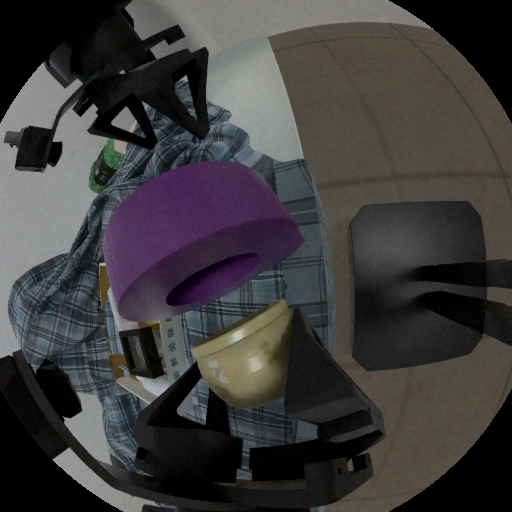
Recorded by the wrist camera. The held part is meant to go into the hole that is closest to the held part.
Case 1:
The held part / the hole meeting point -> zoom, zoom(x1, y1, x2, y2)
zoom(110, 250, 330, 470)
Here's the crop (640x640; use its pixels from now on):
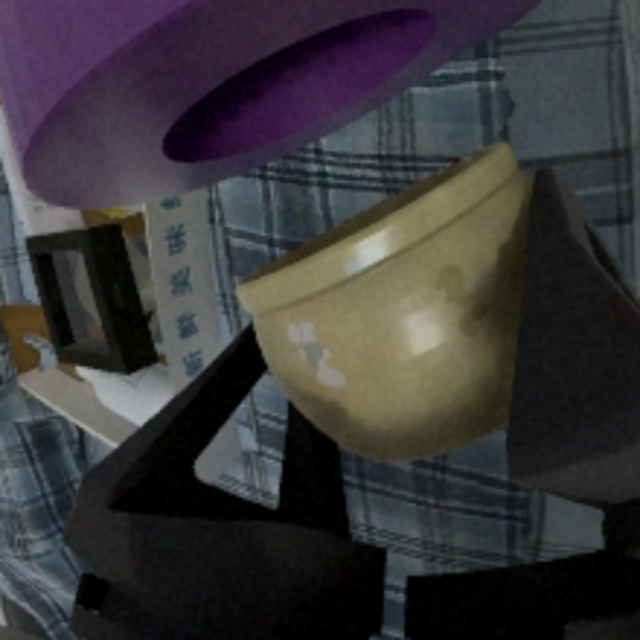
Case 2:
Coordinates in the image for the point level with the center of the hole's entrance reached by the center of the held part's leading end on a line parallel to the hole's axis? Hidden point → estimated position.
x=301, y=84
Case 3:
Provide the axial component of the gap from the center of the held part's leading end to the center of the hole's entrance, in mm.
35 mm
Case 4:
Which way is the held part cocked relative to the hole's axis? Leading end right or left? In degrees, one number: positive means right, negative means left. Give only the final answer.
-1
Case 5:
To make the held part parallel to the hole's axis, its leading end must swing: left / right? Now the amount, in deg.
right, 1°
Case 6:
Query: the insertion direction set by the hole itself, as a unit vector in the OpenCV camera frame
[-0.49, -0.83, 0.27]
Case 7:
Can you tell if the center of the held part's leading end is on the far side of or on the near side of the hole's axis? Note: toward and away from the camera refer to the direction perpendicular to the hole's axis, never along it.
near side
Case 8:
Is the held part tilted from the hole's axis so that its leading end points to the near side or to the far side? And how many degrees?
near side, 4°
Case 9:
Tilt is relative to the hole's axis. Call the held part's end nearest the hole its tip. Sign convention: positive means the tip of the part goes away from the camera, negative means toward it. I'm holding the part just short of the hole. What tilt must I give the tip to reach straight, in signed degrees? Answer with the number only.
4
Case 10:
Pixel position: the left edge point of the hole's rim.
x=171, y=160
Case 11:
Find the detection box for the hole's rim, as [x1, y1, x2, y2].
[161, 8, 437, 162]
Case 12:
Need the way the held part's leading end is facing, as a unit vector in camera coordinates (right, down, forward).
[-0.49, -0.85, 0.20]
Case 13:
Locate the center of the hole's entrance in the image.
x=304, y=94
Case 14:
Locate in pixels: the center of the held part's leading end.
x=369, y=214
